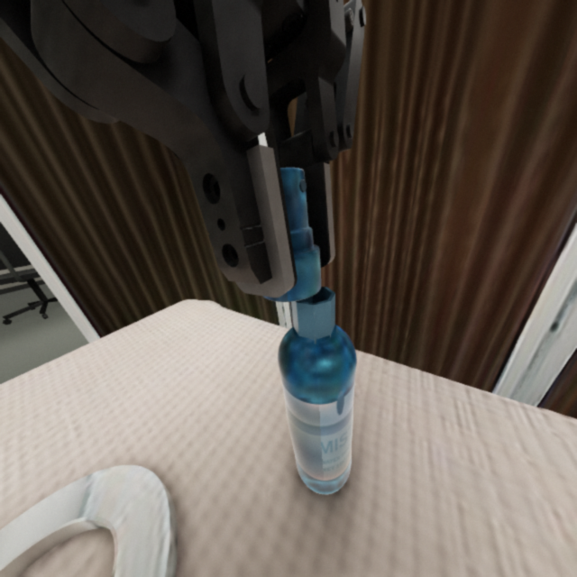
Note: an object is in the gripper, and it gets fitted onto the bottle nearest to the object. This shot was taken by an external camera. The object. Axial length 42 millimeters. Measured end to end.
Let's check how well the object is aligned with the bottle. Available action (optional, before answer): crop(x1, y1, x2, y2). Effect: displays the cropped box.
crop(230, 200, 380, 350)
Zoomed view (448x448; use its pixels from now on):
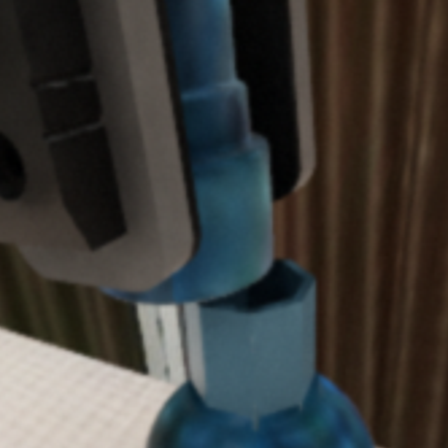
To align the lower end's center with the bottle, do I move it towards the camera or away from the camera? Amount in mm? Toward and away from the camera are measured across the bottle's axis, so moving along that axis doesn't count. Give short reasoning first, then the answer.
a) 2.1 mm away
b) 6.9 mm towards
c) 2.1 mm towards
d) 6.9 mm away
Lower end at (183, 267), bottle at (247, 280)
Gap along the axis ≈ 3.8 mm
Pushed straight on, it lands at (185, 291)
Its miss has a component of 6.6 px towards the camera
Scale that way ≈ 3.16 px/mm
Offset = 6.6 / 3.16 = 2.1 mm
So: a
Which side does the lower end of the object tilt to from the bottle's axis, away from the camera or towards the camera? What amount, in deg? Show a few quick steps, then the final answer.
If it were straight, the object would be seen about 66° from end-on
It's seen about 67° from end-on
Its back end leans 67 - 66 = 1° away from the camera, so its lower end points towards the camera
So: Towards, 1 deg
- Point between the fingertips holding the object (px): (176, 174)
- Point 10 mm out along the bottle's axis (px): (243, 214)
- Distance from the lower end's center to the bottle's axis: 9.1 mm
